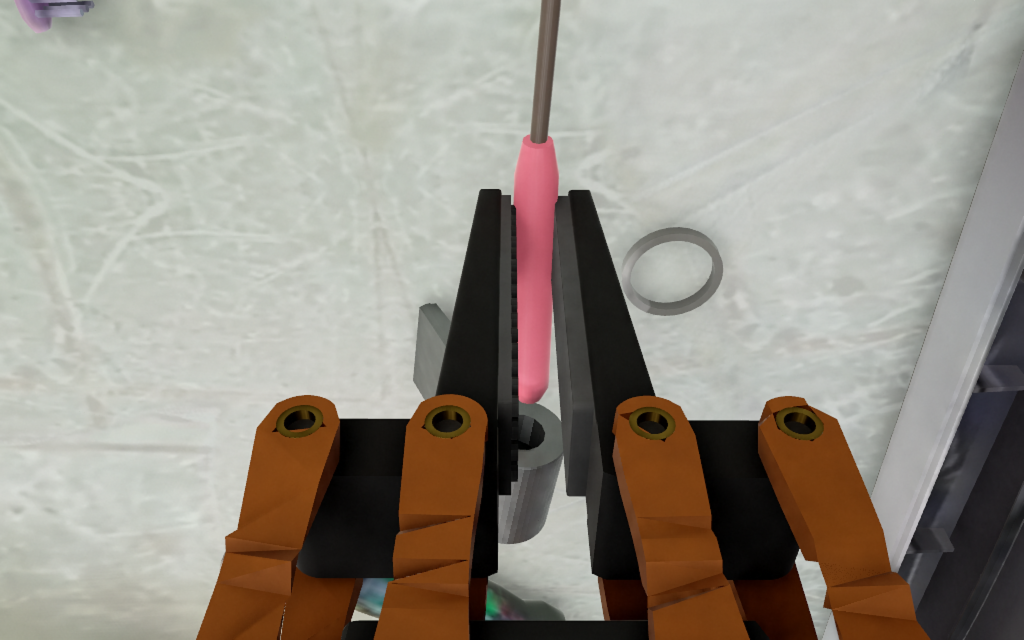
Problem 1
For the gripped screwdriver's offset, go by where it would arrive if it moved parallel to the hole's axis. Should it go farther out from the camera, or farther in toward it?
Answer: Farther in toward the camera, 2 mm.
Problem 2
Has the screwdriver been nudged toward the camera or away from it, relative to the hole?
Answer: Away from it
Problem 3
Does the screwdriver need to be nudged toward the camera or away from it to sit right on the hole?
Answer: Toward it
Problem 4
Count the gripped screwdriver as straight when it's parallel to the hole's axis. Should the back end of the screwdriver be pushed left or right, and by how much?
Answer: Right, 6°
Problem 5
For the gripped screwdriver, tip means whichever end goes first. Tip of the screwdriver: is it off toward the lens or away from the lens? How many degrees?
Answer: Away from the lens, 5°
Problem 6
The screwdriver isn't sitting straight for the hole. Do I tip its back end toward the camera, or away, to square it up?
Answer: Away
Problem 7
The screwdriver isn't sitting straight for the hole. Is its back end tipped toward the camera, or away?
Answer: Toward
